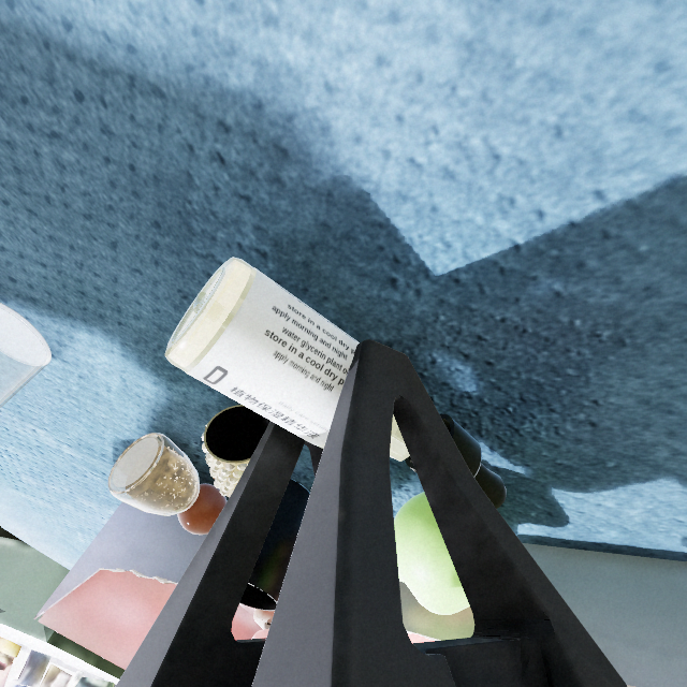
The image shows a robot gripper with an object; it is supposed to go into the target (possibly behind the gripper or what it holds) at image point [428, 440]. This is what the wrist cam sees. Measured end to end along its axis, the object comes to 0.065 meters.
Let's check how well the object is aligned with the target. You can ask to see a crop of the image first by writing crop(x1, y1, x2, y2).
crop(220, 270, 470, 520)
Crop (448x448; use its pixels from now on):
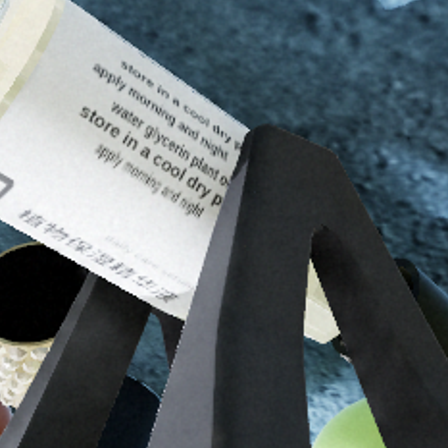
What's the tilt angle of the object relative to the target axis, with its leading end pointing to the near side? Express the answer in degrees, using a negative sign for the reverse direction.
-6
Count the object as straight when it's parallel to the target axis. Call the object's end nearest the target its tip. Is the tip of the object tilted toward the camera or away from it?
away
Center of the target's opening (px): [373, 305]
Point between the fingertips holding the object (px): [223, 180]
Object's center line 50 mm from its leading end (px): [61, 126]
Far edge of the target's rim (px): [352, 288]
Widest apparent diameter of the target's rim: 99 px
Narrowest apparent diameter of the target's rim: 56 px
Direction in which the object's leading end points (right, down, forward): [0.75, 0.53, 0.39]
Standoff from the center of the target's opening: 6 mm
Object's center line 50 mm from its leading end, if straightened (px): [82, 87]
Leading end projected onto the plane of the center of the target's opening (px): [360, 323]
